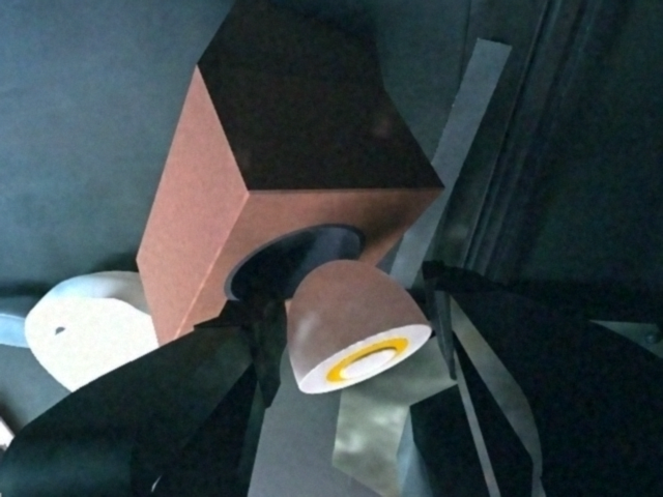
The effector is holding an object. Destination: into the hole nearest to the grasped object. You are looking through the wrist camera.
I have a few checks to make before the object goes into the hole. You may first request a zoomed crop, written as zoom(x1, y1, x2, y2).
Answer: zoom(230, 140, 550, 460)
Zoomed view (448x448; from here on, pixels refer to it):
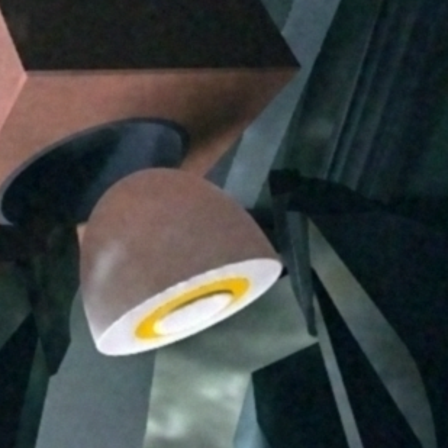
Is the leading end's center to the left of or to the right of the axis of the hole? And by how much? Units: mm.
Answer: right, 7 mm
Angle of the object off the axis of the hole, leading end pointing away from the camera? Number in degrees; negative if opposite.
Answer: +2
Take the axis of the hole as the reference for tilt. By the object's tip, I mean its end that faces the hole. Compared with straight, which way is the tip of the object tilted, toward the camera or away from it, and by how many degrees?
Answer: Away from the camera, 2°
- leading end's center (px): (132, 181)
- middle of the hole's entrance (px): (94, 180)
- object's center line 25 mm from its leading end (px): (182, 291)
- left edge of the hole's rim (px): (5, 218)
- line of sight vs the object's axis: 65°
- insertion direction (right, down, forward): [-0.38, -0.82, 0.43]
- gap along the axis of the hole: 4 mm
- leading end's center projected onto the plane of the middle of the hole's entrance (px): (126, 166)
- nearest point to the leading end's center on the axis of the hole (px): (100, 195)
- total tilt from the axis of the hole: 2°
